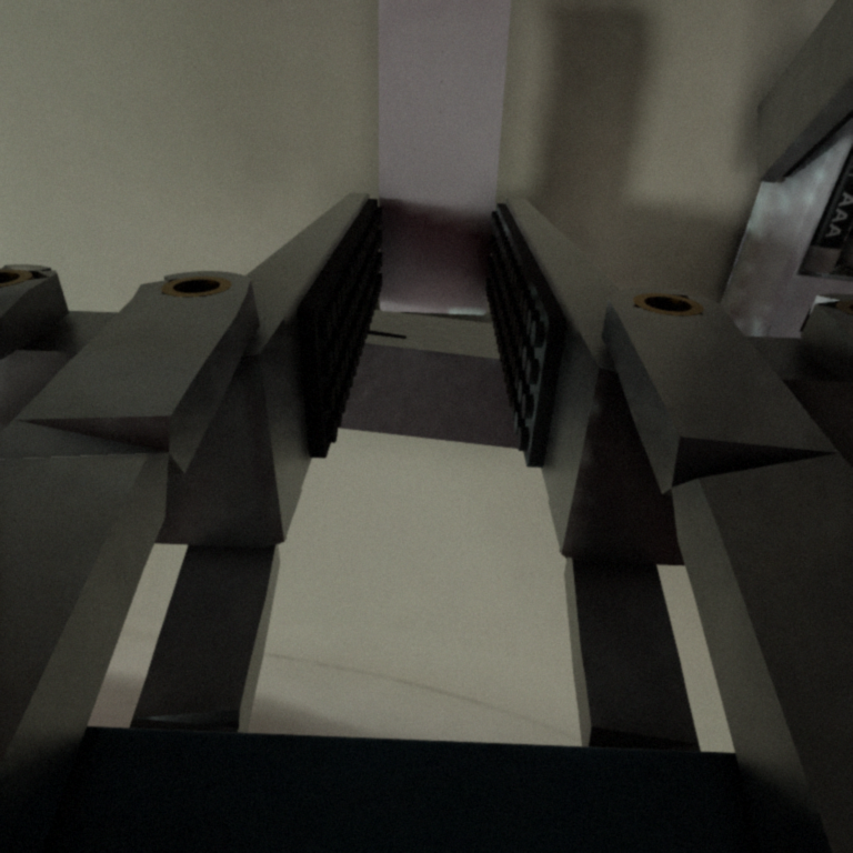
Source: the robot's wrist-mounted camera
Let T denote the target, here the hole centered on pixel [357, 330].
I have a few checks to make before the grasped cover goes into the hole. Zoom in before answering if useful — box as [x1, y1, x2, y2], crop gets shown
[180, 0, 690, 510]
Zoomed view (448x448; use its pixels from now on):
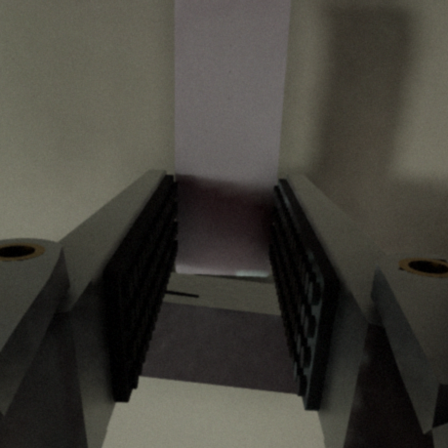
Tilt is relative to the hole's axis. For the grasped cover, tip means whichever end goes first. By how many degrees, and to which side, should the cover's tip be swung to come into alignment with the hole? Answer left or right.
5 degrees, left
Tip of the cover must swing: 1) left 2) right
1
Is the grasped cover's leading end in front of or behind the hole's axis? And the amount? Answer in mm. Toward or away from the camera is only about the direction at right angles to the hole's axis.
in front, 12 mm
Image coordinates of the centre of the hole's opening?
x=155, y=290
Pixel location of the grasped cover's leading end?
x=222, y=274
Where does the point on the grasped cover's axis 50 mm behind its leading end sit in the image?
x=230, y=59
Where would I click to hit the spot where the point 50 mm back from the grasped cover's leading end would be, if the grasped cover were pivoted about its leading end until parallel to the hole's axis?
x=248, y=60
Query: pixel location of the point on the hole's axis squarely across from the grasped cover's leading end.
x=157, y=258
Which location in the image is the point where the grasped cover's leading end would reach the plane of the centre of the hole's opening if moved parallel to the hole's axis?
x=218, y=308
